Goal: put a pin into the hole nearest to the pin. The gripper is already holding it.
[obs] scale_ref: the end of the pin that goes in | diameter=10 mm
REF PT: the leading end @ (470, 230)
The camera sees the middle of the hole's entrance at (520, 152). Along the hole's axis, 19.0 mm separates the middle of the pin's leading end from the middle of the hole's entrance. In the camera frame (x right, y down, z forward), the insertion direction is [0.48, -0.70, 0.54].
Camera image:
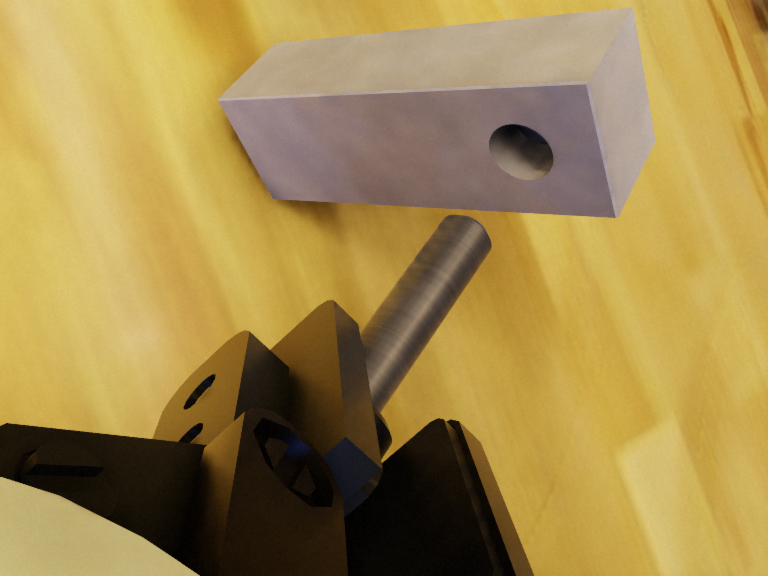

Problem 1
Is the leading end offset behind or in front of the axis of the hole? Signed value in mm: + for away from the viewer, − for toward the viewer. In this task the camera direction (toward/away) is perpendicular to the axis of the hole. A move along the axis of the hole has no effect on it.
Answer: 4
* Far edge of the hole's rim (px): (507, 173)
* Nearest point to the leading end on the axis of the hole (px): (478, 219)
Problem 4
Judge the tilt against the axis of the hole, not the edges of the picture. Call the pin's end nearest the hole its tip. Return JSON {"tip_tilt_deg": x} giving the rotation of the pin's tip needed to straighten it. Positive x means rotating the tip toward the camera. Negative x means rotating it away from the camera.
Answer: {"tip_tilt_deg": -5}
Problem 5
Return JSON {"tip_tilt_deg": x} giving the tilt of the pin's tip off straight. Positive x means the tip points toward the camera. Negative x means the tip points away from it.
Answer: {"tip_tilt_deg": 5}
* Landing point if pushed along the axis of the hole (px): (512, 164)
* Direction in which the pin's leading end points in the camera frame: [0.53, -0.71, 0.46]
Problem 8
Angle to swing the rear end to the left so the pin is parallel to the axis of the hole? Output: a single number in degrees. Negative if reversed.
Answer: -2
